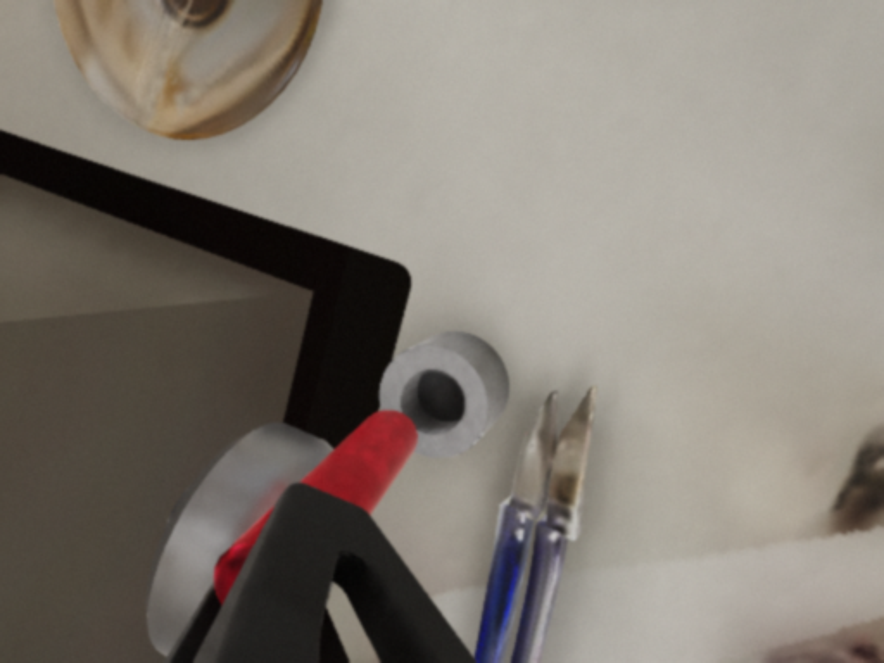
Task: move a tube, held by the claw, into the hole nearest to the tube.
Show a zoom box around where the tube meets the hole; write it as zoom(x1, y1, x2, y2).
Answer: zoom(300, 270, 540, 510)
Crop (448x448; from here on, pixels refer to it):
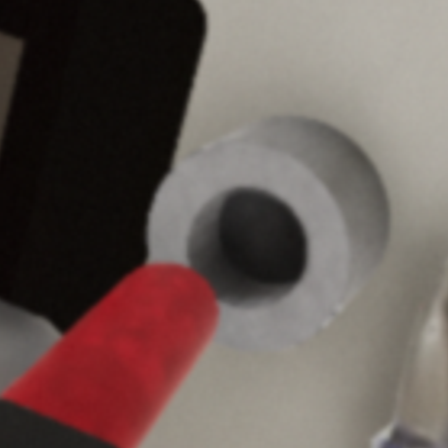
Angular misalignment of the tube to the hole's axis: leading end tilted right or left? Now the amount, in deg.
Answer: left, 5 degrees
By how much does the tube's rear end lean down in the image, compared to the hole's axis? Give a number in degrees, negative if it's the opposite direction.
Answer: 4
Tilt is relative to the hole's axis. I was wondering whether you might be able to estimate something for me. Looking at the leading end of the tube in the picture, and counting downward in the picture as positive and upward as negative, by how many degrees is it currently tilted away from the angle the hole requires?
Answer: -4°
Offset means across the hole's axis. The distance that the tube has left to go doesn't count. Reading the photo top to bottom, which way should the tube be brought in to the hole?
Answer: Toward the bottom
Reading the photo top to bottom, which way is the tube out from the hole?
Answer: Toward the top
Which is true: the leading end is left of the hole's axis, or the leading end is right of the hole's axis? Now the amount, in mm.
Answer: right, 2 mm
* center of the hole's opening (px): (246, 248)
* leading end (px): (166, 312)
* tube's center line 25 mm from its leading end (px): (86, 404)
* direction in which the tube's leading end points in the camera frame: [0.25, -0.24, 0.94]
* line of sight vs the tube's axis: 29 degrees
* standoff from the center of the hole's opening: 32 mm
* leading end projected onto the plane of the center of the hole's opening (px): (257, 244)
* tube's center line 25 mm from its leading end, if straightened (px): (66, 386)
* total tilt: 6 degrees
